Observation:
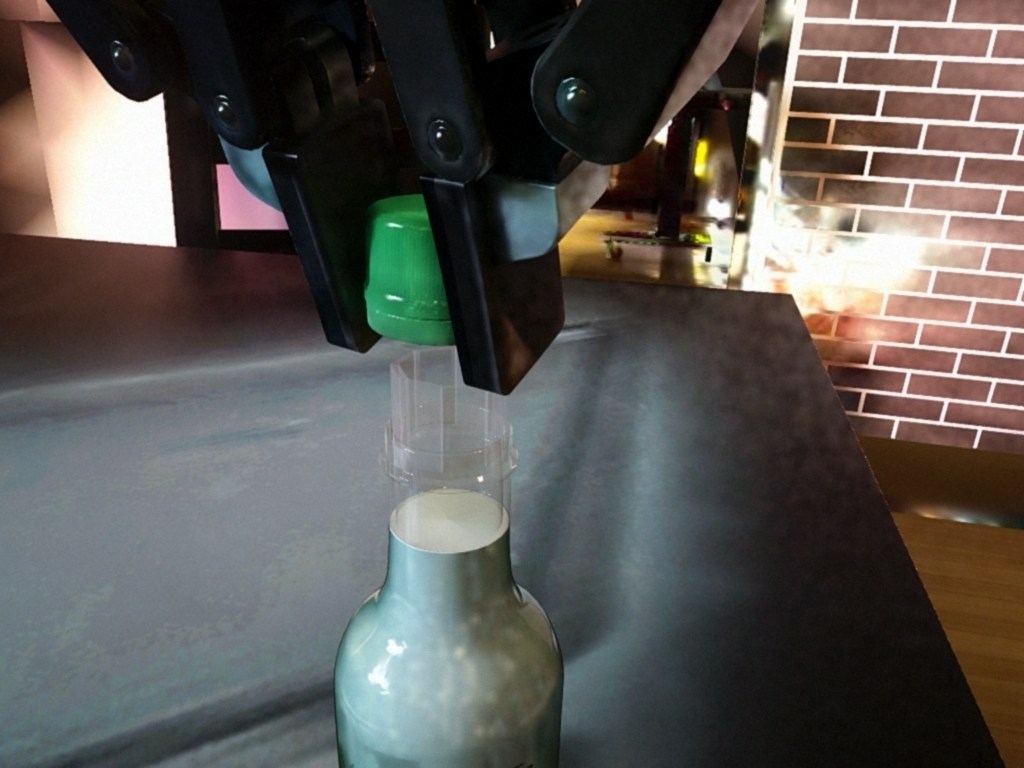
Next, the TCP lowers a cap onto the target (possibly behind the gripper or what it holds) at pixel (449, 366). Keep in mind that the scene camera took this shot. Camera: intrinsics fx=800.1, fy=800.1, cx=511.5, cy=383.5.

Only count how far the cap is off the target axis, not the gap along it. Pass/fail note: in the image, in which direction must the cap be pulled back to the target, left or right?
Right

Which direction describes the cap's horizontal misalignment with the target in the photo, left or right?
Left

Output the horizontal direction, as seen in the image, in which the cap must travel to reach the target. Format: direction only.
right

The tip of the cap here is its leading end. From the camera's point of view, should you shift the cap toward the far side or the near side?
The far side
